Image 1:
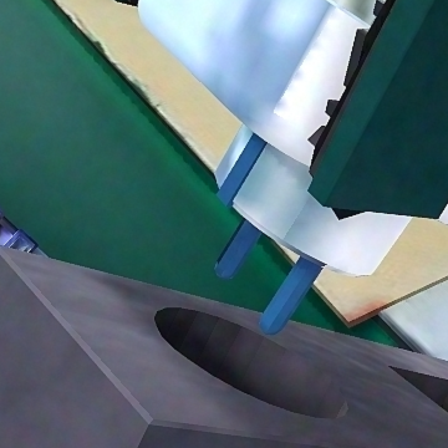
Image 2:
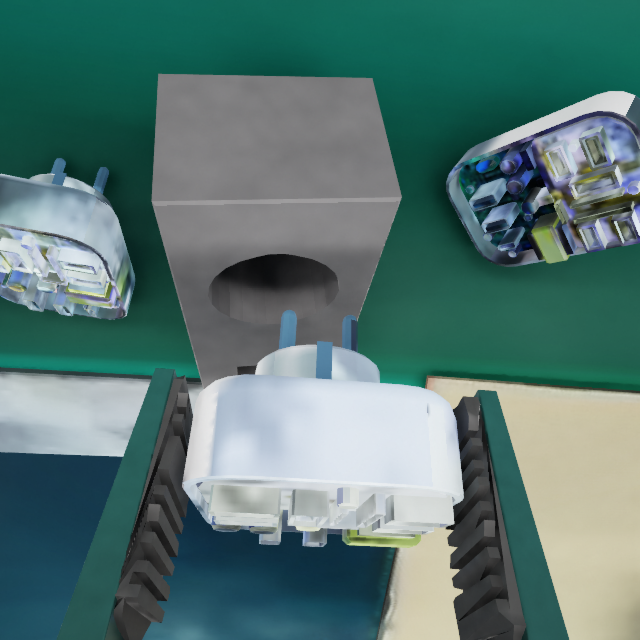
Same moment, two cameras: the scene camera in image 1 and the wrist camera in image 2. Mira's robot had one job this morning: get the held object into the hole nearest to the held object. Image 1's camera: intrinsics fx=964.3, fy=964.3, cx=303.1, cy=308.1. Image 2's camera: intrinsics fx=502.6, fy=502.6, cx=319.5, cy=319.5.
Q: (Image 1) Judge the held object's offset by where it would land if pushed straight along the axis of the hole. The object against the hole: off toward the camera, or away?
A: away
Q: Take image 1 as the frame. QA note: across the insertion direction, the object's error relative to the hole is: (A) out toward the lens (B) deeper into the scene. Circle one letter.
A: B
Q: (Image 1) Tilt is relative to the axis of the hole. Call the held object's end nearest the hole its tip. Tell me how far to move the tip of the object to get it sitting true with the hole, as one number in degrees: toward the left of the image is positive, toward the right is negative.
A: -5.7°
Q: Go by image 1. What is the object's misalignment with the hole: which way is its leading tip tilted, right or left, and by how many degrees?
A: Left, 5.7 degrees
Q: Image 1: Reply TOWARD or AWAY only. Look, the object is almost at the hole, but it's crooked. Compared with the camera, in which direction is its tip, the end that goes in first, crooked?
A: AWAY
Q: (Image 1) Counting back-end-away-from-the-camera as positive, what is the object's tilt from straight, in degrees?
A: -6.5 degrees
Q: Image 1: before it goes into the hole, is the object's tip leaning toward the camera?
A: no
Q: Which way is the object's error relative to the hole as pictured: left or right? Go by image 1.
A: Left
